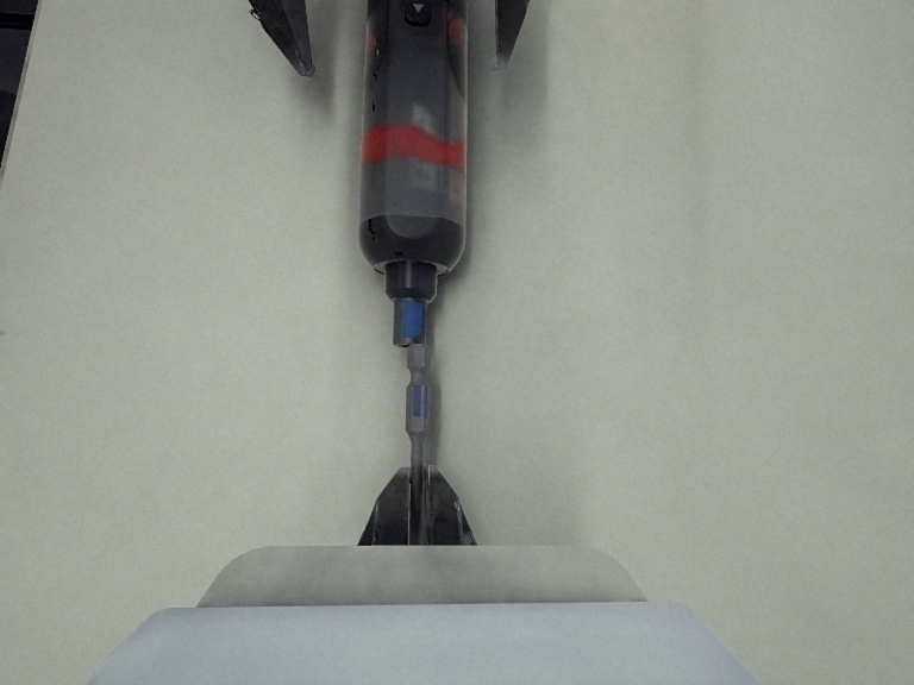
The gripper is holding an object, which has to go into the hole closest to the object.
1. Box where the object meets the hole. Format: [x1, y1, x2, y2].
[340, 310, 500, 470]
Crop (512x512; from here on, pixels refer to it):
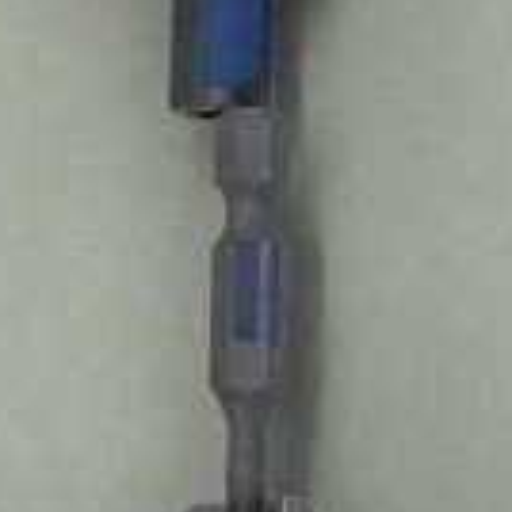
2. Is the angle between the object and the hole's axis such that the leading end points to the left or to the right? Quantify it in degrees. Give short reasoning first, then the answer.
Leading end at [253, 111]
30 mm back along its center line: [246, 438]
If it were straight, that would be at [246, 437]
The difference has a component of 0.3 px to the right
At about 11.04 px/mm, that's 0.3 / 11.04 = 0.0 mm
Its back end leans asin(0.0 / 30) = 0° that way
Answer: 0°
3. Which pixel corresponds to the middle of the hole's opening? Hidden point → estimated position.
[221, 115]
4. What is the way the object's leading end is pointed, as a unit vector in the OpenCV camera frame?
[0.01, -0.98, 0.18]
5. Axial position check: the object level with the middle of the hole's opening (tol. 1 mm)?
Yes
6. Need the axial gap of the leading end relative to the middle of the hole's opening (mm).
0.4
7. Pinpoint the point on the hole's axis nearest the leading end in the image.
[221, 119]
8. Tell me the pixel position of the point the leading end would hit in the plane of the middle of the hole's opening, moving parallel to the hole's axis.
[253, 107]
